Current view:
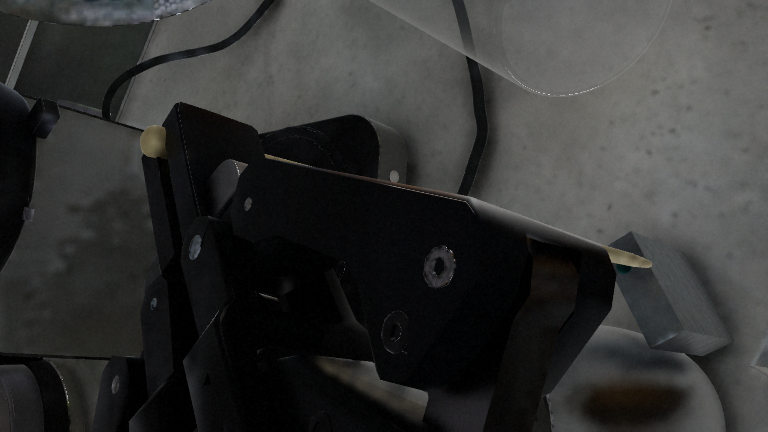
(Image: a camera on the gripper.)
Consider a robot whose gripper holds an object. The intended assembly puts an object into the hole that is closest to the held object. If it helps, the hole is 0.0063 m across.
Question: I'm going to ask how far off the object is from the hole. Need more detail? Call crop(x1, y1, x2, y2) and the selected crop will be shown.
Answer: crop(590, 210, 710, 330)
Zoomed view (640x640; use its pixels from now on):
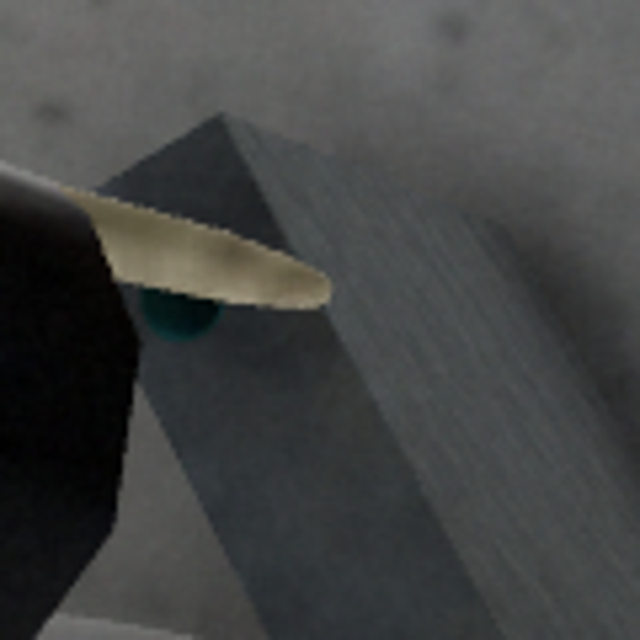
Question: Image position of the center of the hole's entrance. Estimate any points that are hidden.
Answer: (182, 298)
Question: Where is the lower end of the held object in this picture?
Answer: (321, 290)
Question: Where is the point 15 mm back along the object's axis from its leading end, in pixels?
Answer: (222, 266)
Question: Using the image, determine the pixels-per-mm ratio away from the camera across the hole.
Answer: 12.0
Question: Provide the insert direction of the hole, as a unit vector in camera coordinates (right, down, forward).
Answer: [0.66, 0.18, 0.73]
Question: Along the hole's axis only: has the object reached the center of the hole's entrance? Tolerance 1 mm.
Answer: yes
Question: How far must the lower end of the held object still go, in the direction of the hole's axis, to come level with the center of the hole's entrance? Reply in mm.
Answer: 0.7 mm
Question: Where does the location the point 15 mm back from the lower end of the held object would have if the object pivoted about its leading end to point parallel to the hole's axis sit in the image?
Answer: (240, 263)
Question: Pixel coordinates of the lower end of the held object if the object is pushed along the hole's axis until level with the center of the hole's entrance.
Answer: (324, 292)
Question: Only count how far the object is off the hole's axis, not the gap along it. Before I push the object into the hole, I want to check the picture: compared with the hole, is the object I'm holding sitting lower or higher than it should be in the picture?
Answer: higher
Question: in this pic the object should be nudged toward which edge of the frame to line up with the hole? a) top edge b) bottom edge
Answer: b
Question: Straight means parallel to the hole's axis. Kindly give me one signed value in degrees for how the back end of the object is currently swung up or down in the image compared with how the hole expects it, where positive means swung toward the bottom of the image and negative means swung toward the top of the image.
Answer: +2°
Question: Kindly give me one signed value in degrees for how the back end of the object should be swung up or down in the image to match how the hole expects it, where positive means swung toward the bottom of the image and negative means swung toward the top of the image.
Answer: -2°
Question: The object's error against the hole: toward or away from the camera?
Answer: Toward
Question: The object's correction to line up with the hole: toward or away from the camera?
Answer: Away
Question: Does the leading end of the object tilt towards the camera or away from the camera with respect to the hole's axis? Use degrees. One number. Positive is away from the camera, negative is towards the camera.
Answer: -5
